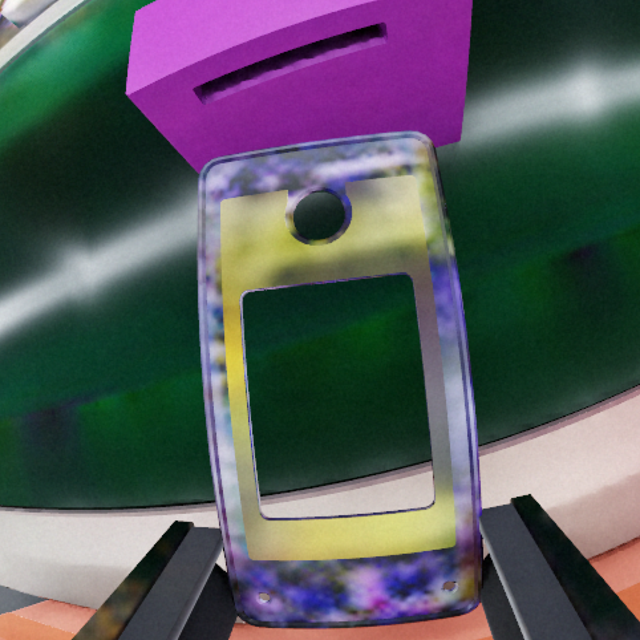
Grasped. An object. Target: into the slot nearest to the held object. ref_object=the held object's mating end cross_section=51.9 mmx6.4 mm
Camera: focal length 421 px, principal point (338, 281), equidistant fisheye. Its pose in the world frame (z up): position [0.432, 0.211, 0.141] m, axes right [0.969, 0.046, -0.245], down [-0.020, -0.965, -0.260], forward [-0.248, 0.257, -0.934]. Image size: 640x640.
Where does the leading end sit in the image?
(313, 147)

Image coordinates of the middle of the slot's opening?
(290, 61)

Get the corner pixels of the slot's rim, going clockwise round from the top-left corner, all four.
(191, 88), (385, 21), (388, 42), (203, 105)

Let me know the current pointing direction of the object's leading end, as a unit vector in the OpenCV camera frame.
[-0.10, -0.97, 0.20]

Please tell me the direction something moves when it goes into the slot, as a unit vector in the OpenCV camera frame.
[-0.25, -0.91, 0.32]

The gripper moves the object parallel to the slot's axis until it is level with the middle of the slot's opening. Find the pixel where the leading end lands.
(288, 62)

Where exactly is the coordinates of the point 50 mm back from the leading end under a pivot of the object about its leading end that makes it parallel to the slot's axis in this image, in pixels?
(377, 372)

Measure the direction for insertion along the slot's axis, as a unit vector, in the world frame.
[-0.30, 0.95, 0.00]

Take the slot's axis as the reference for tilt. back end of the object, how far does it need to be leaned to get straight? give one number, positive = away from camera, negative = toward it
-6.4°

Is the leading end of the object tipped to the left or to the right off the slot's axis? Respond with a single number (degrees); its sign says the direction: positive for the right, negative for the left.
9.5

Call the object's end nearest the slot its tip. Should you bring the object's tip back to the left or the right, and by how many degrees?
The left, 9.5°

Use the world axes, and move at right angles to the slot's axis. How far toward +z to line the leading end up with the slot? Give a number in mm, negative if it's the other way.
0.2

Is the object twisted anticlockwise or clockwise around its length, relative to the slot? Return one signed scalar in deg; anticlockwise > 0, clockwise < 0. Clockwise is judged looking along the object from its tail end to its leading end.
-5.2

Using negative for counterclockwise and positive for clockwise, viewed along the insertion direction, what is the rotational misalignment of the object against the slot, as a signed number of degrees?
+5.2°

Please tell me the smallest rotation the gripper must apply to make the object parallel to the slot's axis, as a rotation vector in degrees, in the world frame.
[-5, -2, 10]
